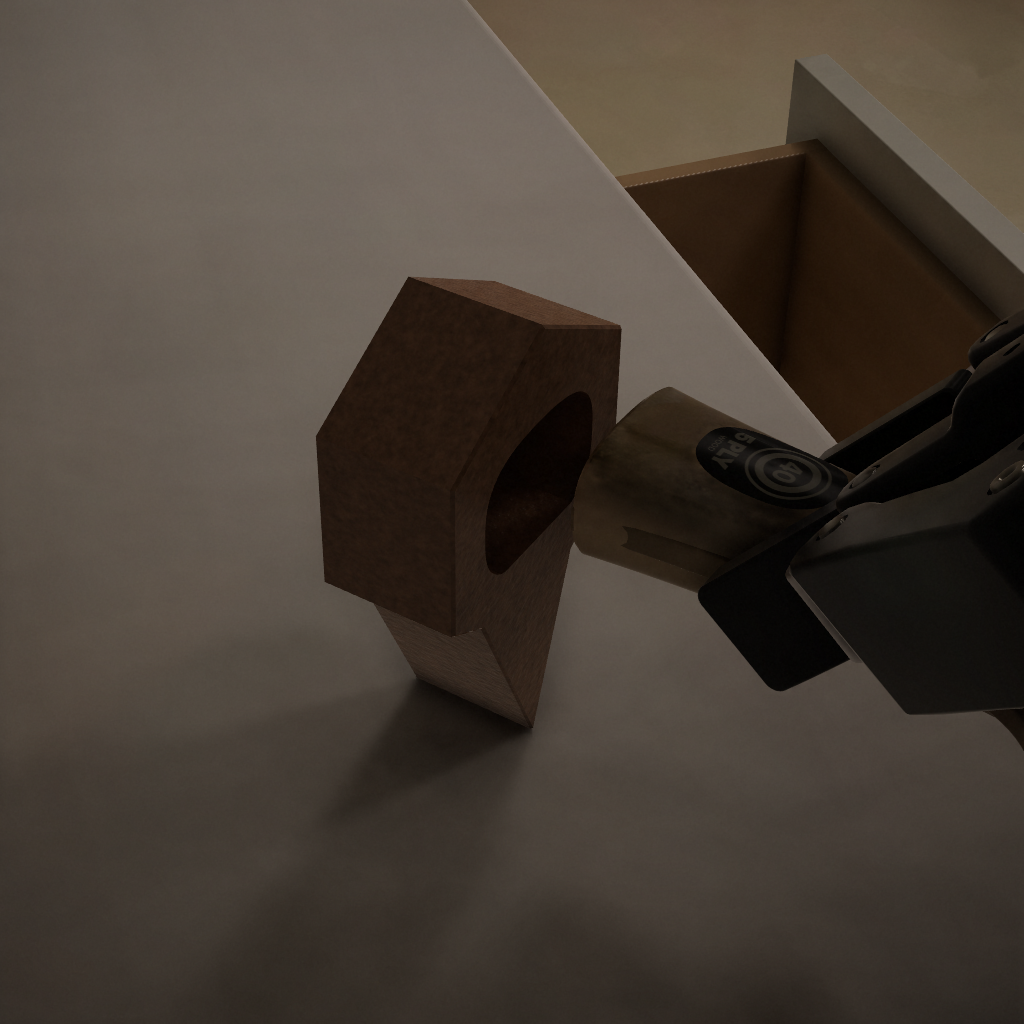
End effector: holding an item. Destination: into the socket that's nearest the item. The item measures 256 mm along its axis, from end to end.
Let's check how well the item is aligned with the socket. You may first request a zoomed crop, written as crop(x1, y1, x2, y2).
crop(350, 150, 790, 590)
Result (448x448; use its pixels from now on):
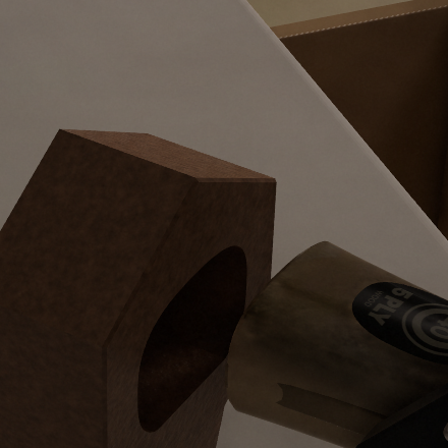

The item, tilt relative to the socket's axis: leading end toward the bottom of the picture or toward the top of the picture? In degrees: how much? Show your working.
Leading end at [276, 319]
20 mm back along its center line: [376, 363]
If it were straight, that would be at [380, 359]
The difference has a component of 4.7 px toward the bottom of the picture
At about 5.98 px/mm, that's 4.7 / 5.98 = 0.8 mm
Its tail end leans asin(0.8 / 20) = 2° that way, so its leading end points toward the top of the picture
Answer: up, 2 deg

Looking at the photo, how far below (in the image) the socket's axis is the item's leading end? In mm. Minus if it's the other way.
-7.4

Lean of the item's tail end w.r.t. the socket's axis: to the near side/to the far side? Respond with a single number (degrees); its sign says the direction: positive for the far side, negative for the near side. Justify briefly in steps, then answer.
Leading end at [276, 319]
20 mm back along its center line: [376, 363]
If it were straight, that would be at [380, 359]
The difference has a component of 2.0 px to the near side
At about 1.84 px/mm, that's 2.0 / 1.84 = 1.1 mm
Its tail end leans asin(1.1 / 20) = 3° that way, so its leading end points to the far side
Answer: -3

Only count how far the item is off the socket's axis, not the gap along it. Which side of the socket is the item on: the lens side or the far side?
the far side

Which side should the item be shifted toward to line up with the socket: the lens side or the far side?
the lens side
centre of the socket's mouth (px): [194, 334]
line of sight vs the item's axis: 66 deg
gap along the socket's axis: 8.5 mm
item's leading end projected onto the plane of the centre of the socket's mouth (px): [233, 303]
